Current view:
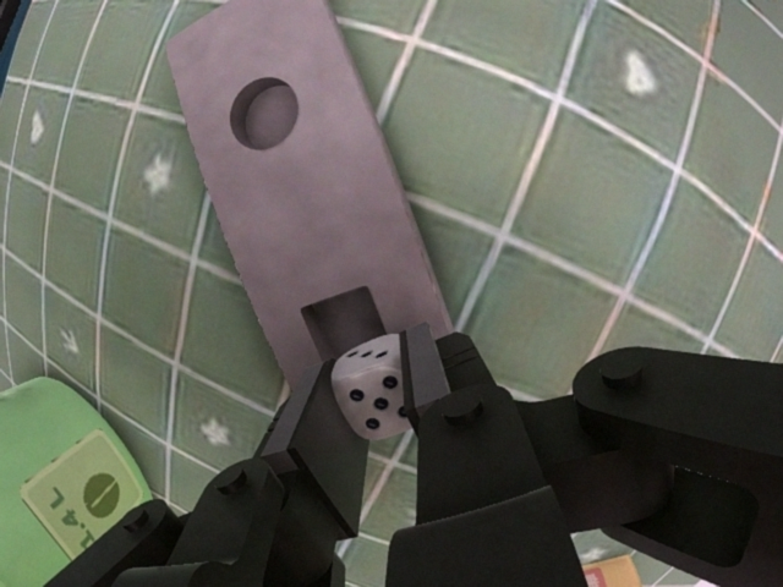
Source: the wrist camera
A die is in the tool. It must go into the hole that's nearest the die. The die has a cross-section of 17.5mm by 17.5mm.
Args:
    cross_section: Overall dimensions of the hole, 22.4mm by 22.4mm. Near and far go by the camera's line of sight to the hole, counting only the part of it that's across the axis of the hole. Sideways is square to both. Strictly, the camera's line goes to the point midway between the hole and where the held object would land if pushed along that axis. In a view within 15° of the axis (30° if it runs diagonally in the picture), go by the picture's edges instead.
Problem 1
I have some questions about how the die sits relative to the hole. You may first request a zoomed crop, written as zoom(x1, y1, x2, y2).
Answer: zoom(240, 210, 530, 500)
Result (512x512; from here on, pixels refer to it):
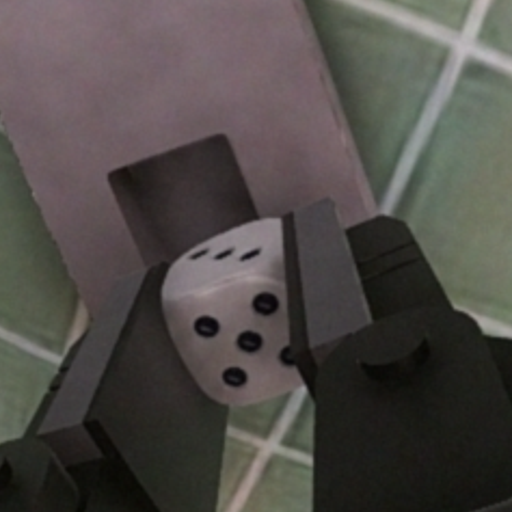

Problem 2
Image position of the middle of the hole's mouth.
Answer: (188, 213)

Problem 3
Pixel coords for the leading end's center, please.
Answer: (253, 282)

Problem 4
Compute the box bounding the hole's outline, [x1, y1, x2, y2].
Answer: [104, 130, 273, 288]

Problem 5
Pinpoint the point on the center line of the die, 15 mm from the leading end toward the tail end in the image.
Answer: (250, 333)

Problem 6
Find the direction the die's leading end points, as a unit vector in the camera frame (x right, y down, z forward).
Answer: [0.01, -0.23, 0.97]

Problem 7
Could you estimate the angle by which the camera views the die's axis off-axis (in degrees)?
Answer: 25°

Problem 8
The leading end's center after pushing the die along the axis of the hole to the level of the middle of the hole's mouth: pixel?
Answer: (268, 233)

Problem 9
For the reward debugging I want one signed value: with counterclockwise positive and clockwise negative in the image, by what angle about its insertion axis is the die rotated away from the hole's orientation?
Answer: 4°

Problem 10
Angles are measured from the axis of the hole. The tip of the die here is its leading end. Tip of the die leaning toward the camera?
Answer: No

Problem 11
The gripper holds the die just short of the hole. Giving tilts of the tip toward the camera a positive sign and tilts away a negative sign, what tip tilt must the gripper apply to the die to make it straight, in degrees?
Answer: +4°

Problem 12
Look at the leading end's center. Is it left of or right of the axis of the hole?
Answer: Right

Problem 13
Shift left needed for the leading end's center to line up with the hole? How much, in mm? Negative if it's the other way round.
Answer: 14

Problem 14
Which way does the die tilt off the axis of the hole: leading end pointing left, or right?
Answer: Left

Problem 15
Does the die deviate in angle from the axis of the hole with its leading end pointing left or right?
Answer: Left
